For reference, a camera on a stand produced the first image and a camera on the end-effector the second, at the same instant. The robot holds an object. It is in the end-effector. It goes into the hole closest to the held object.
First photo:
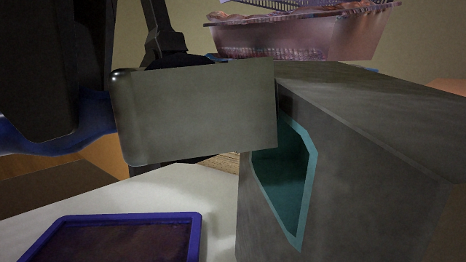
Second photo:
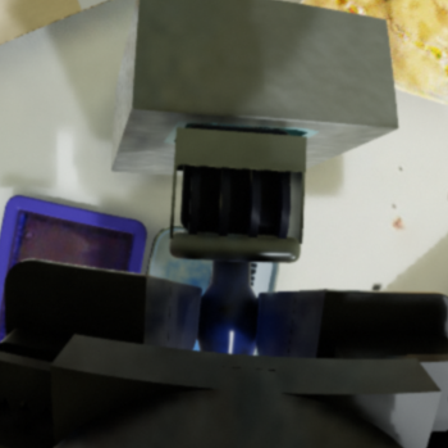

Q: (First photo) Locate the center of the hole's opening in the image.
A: [272, 158]

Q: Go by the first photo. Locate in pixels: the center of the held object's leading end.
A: [264, 94]

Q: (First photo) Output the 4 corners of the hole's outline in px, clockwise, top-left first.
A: [255, 95], [311, 145], [294, 244], [251, 165]

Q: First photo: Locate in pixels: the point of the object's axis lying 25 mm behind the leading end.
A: [186, 103]

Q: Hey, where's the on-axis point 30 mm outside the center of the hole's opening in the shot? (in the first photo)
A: [180, 166]

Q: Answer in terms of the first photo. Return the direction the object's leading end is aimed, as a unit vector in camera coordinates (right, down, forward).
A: [0.98, -0.13, 0.15]

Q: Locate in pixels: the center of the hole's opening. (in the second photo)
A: [238, 137]

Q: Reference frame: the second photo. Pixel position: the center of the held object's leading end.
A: [238, 128]

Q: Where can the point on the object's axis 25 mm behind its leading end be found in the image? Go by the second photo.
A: [234, 205]

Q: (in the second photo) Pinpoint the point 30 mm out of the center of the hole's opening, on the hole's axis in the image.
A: [239, 219]

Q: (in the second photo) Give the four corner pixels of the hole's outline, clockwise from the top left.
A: [188, 121], [311, 130], [278, 149], [172, 143]

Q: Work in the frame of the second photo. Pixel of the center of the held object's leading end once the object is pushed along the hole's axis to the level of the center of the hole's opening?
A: [238, 121]

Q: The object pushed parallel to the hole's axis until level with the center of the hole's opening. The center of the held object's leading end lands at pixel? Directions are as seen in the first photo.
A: [271, 94]

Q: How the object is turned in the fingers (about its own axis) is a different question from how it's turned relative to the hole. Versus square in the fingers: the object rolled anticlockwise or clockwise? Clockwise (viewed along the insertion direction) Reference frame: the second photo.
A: Clockwise

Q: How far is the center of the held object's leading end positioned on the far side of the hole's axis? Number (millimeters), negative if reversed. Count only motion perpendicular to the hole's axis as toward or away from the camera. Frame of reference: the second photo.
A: -21.3

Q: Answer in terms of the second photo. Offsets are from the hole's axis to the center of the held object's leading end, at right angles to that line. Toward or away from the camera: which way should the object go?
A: Away from the camera

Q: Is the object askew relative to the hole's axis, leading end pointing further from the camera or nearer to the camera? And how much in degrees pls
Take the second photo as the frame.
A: 4.8° nearer

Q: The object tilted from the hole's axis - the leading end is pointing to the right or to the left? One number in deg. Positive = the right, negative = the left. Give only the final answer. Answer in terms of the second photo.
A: 3.4

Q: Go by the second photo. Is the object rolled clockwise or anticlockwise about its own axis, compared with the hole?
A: Anticlockwise

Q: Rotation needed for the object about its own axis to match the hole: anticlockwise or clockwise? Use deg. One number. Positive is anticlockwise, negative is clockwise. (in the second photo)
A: -9.8
